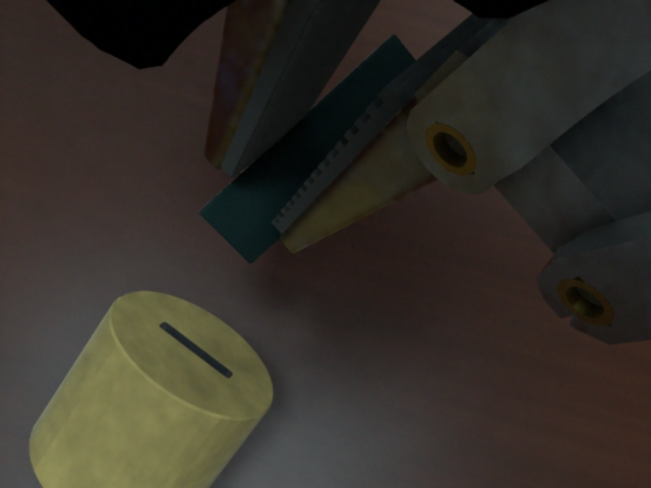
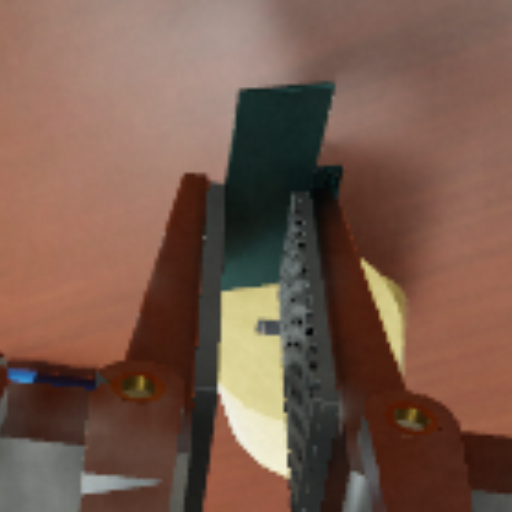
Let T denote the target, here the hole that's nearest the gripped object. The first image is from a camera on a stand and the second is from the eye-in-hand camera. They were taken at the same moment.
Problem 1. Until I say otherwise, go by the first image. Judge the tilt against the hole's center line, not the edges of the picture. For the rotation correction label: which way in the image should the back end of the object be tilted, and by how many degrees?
Left, 13°
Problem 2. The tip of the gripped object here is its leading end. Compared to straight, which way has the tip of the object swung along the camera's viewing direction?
Toward the camera
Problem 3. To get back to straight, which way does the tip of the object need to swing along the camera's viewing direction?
Away from the camera
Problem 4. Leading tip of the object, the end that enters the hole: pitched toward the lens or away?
Toward the lens
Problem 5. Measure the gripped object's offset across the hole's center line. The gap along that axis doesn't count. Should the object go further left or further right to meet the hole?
right
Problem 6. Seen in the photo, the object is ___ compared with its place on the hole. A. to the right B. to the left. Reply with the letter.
B
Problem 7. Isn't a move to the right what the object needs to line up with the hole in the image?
Yes
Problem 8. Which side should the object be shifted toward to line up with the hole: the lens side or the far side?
the far side
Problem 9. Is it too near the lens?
Yes
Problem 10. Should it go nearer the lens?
No
